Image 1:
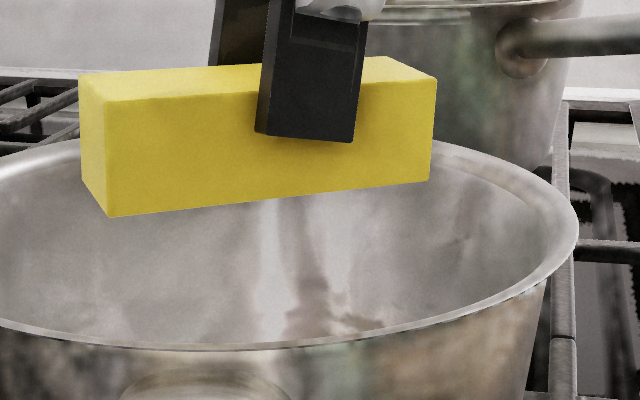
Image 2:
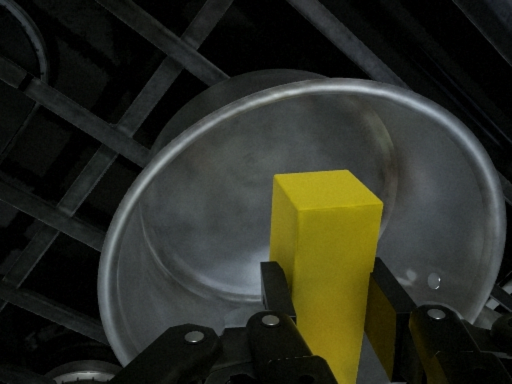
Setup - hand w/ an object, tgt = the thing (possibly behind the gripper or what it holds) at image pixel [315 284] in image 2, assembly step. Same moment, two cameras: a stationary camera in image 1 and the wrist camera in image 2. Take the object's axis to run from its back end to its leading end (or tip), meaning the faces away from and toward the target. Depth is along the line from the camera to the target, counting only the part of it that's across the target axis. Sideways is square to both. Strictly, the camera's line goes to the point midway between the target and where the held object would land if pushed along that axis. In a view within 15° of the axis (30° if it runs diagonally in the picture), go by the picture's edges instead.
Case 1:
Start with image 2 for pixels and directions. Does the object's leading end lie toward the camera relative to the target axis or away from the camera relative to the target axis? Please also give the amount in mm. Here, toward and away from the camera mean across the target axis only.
toward, 9.2 mm

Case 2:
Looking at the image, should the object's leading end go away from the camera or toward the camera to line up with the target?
away

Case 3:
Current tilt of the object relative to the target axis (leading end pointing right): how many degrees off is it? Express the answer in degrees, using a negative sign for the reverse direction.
-4

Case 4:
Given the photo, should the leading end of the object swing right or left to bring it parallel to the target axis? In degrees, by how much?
right, 4°

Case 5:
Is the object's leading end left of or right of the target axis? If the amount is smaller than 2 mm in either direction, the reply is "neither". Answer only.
left
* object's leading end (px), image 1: [259, 181]
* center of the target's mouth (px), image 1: [241, 203]
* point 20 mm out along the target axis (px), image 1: [239, 120]
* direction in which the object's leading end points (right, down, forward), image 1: [-0.04, 0.94, 0.35]
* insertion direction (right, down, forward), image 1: [0.00, 0.95, 0.31]
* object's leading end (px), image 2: [302, 274]
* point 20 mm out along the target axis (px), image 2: [332, 320]
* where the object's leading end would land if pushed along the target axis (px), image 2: [300, 270]
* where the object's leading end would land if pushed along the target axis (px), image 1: [259, 191]

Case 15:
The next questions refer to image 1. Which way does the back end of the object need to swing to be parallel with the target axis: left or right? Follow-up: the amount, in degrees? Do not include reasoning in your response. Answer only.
left, 2°

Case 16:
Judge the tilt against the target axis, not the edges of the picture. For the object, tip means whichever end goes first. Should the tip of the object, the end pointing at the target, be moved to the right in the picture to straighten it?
Yes
